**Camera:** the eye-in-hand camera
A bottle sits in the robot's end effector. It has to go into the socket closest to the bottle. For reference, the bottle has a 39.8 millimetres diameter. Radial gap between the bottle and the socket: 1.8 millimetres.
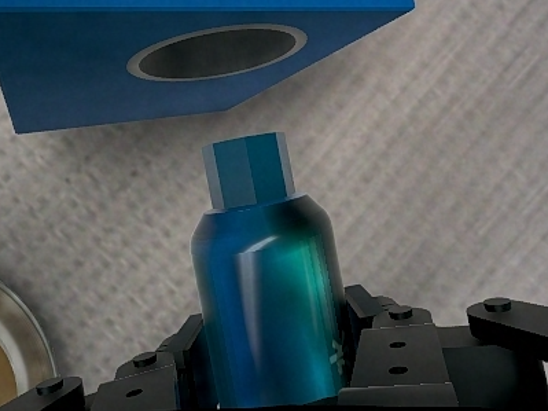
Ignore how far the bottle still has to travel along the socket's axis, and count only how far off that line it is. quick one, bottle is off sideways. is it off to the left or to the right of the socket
to the right
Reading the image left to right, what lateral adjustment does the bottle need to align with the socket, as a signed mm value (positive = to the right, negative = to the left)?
-2.4 mm
